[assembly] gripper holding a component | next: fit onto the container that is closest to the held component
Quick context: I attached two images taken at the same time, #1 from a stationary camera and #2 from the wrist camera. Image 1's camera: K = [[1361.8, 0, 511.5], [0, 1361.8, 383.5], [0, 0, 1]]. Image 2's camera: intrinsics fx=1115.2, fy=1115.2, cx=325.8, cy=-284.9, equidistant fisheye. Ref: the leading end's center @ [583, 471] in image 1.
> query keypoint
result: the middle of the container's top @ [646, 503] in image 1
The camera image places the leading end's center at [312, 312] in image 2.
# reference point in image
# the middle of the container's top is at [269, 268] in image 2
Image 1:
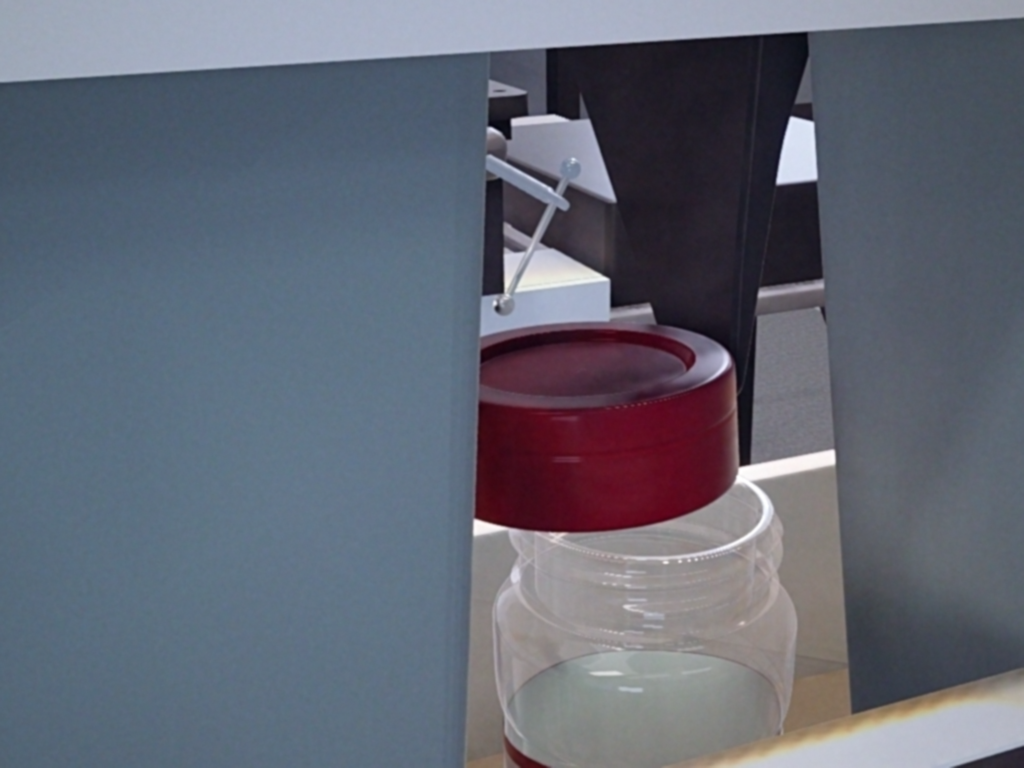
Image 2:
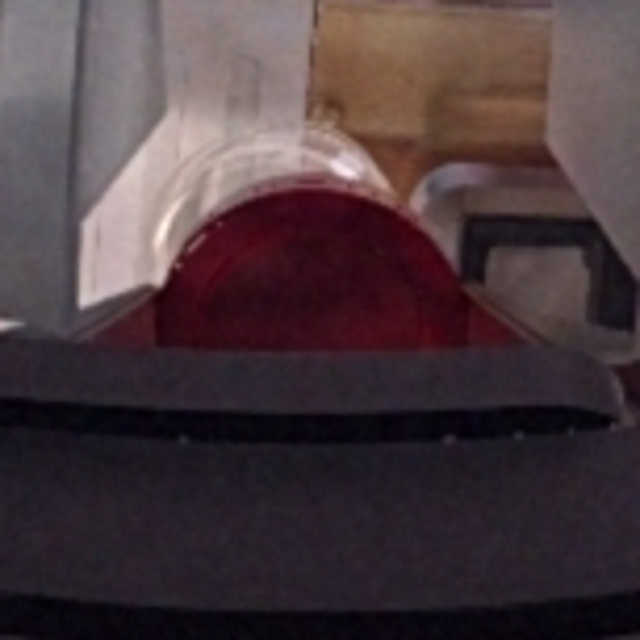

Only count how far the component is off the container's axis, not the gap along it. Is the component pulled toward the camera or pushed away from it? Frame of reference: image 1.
pushed
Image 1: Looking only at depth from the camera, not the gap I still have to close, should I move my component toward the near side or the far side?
Toward the near side.
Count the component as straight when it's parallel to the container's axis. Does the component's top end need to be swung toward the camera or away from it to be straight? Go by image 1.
The top end needs to be swung toward the camera.
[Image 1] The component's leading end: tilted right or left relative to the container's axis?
right
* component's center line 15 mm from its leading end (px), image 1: [579, 372]
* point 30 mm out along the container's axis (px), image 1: [649, 304]
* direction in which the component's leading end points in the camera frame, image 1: [0.06, 0.95, 0.30]
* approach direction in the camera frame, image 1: [0.02, 0.94, 0.34]
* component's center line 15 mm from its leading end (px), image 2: [311, 337]
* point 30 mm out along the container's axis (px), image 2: [254, 301]
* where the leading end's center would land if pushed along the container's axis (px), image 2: [312, 308]
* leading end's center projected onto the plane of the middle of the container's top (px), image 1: [583, 497]
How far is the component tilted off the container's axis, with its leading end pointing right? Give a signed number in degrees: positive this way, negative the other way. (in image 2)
-1
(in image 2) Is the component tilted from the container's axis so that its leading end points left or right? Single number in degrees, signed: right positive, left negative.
-1
